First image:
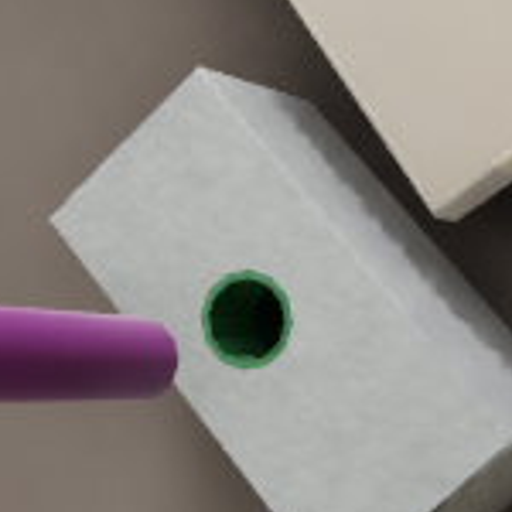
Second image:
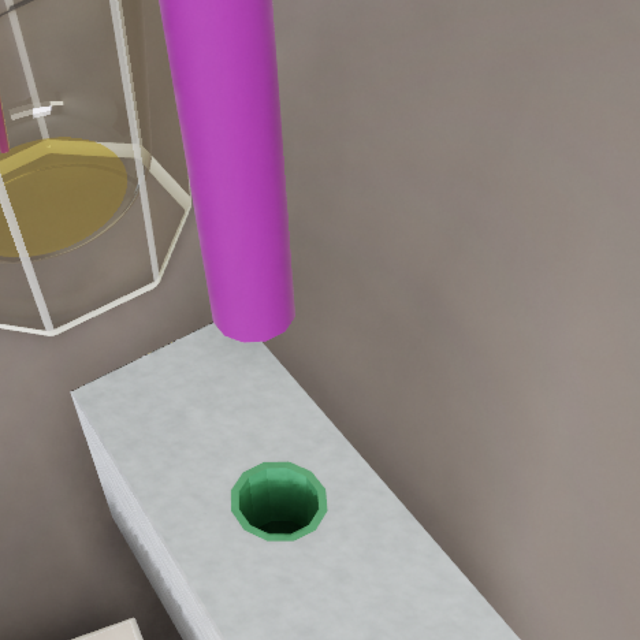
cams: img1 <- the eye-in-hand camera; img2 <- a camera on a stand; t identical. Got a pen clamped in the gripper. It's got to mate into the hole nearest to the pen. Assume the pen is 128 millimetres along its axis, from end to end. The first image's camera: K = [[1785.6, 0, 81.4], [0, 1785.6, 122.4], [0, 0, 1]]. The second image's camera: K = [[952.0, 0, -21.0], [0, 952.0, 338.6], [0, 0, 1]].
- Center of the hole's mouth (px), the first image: [246, 319]
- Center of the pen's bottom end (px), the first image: [141, 359]
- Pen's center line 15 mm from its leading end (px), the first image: [69, 357]
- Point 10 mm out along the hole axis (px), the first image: [210, 318]
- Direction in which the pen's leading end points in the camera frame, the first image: [0.48, 0.13, 0.87]
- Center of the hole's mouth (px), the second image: [278, 500]
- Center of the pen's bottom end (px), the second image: [253, 311]
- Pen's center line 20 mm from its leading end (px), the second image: [236, 167]
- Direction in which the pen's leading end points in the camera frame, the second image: [0.29, 0.63, 0.72]
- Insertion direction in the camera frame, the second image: [0.27, 0.65, 0.71]
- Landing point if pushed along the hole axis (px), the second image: [269, 469]
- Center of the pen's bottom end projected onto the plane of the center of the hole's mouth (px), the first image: [260, 356]
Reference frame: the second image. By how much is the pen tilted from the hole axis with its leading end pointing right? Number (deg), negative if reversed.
0.8
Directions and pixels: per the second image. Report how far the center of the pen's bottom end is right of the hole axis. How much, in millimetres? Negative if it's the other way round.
-0.7
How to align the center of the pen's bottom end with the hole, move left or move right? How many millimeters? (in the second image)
0.7 mm right
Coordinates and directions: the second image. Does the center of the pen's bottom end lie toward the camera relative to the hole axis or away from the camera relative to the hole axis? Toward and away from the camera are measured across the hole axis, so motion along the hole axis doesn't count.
Away
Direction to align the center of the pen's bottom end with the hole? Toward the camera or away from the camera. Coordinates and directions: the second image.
Toward
